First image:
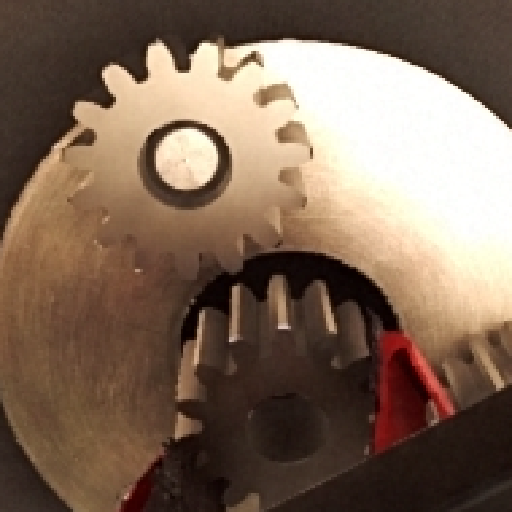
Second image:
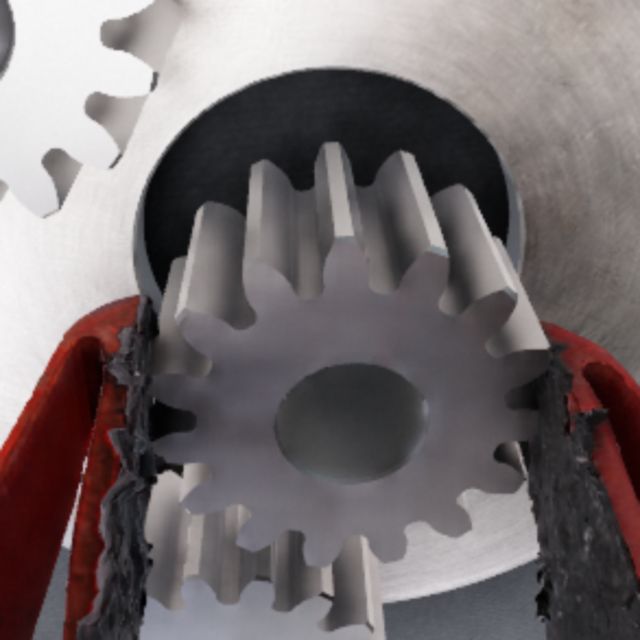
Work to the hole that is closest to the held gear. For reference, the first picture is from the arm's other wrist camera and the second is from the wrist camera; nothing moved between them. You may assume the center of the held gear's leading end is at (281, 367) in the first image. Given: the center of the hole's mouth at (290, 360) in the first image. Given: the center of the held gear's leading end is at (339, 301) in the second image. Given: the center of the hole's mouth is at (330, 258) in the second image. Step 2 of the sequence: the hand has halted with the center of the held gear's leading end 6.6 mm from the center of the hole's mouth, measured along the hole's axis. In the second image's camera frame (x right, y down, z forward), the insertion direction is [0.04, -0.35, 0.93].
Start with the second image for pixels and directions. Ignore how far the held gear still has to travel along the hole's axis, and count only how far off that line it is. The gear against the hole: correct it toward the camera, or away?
toward the camera
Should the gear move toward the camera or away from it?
toward
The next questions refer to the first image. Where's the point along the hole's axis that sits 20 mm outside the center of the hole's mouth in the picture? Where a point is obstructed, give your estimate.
(294, 405)
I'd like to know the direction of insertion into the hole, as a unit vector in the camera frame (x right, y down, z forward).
[0.06, -0.51, 0.86]
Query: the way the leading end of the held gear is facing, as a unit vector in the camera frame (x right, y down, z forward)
[0.04, -0.52, 0.85]
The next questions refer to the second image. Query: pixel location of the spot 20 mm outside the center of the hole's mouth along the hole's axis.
(339, 343)
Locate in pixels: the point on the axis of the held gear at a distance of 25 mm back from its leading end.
(351, 424)
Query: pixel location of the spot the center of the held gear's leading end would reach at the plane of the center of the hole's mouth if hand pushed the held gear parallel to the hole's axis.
(336, 275)
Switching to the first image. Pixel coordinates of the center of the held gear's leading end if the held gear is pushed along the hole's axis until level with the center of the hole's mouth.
(281, 353)
